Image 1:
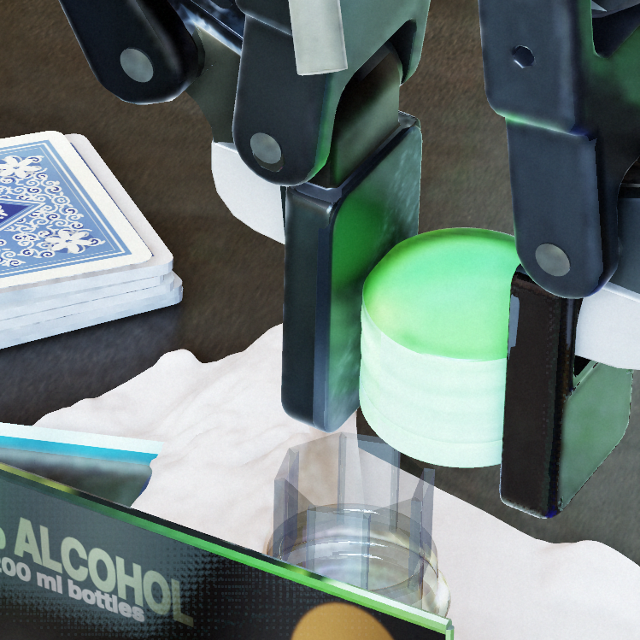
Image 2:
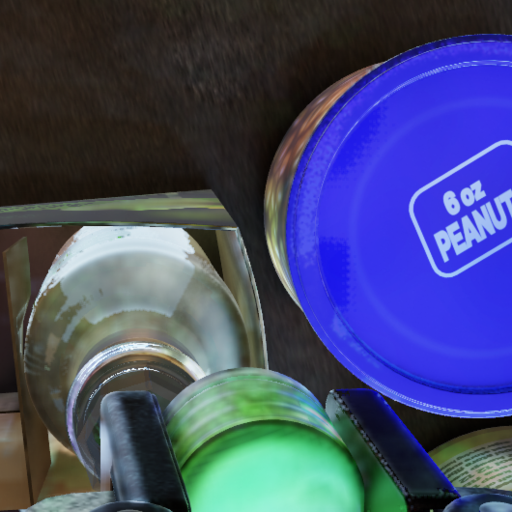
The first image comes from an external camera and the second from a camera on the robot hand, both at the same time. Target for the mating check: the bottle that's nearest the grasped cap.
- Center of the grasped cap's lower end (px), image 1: (462,398)
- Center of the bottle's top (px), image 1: (354,474)
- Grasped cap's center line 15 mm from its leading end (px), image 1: (466,307)
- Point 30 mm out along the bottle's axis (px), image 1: (361,270)
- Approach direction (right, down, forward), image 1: [0.01, 0.86, 0.51]
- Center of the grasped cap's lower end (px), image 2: (241,452)
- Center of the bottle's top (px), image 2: (144,447)
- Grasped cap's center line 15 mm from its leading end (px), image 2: (263,503)
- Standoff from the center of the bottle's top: 14.1 mm
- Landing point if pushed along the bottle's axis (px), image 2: (231,426)
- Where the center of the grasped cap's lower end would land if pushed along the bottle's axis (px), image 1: (458,493)

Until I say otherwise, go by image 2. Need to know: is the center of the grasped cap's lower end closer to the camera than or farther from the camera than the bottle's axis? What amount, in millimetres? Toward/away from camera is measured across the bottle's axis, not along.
Closer, 0.3 mm

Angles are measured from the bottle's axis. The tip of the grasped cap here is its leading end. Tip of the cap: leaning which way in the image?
Left

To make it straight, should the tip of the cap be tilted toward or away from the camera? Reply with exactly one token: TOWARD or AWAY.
AWAY

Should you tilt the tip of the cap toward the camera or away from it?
away

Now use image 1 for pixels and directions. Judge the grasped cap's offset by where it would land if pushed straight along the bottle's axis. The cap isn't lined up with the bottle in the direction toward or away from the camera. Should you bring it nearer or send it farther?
Farther

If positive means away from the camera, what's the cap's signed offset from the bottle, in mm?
-3.4 mm
